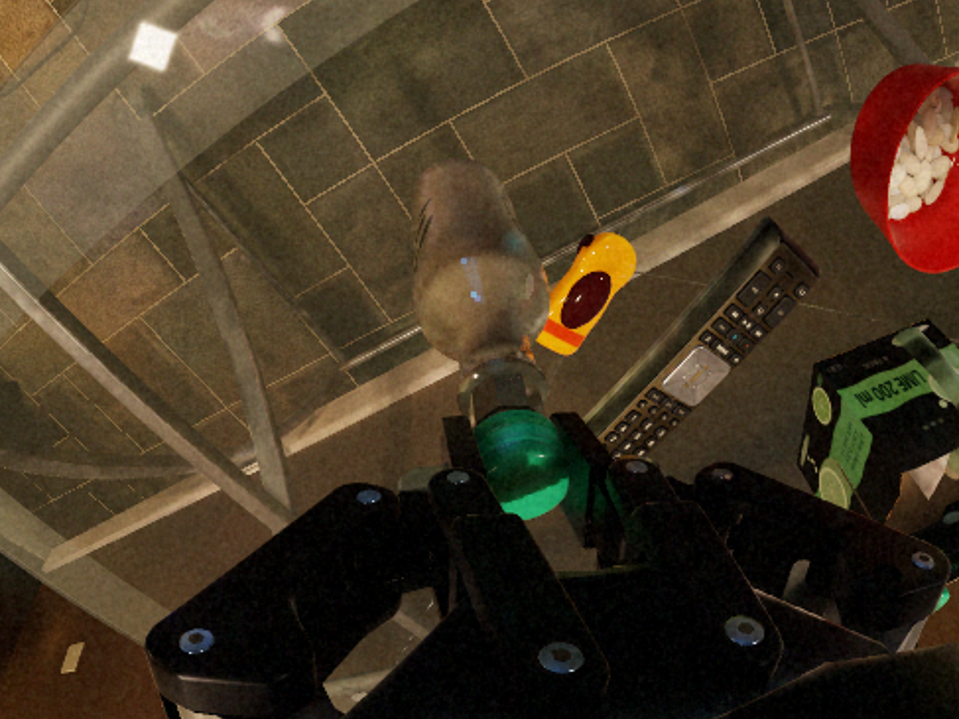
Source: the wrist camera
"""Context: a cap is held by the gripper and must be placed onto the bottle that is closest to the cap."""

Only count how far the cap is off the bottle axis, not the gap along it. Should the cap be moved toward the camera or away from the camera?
toward the camera
